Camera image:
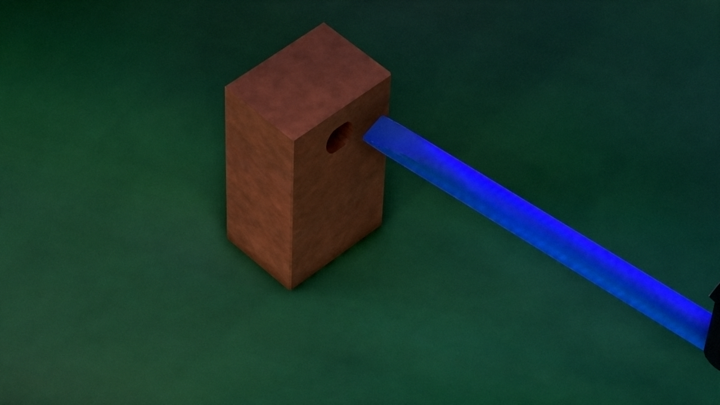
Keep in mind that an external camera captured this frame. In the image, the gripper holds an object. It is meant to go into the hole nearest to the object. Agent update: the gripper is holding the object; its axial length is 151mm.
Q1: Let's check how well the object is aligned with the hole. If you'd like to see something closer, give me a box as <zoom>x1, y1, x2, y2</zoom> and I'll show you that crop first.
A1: <zoom>300, 40, 460, 200</zoom>
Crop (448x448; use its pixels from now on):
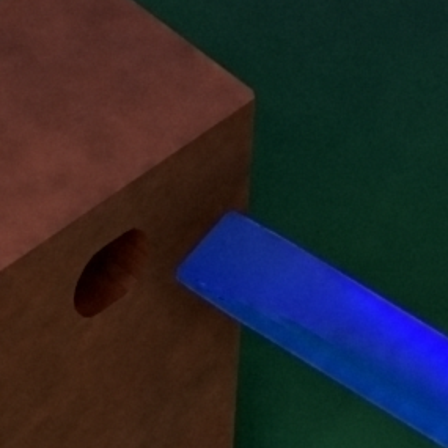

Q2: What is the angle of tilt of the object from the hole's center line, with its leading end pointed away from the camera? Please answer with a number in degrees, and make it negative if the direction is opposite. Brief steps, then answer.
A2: Leading end at (202, 243)
20 mm back along its center line: (379, 351)
If it were straight, that would be at (362, 366)
The difference has a component of 5.6 px farther from the camera
At about 5.03 px/mm, that's 5.6 / 5.03 = 1.1 mm
Its rear end leans asin(1.1 / 20) = 3° that way, so its leading end points closer to the camera
Final answer: -3

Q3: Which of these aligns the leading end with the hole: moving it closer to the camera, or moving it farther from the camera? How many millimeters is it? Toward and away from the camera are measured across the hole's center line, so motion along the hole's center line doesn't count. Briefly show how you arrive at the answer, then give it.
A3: Leading end at (202, 243), hole at (111, 273)
Gap along the axis ≈ 6.9 mm
Pushed straight in, it lands at (148, 201)
Its miss has a component of 15.0 px closer to the camera
Scale that way ≈ 5.33 px/mm
Offset = 15.0 / 5.33 = 2.8 mm
Final answer: 2.8 mm farther

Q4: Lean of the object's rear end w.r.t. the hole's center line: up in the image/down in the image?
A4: Up

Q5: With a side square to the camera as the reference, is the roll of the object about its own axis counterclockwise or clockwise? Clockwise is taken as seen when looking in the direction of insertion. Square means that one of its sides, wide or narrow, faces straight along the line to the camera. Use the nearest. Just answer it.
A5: Clockwise
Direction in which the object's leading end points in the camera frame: [-0.77, -0.49, 0.40]
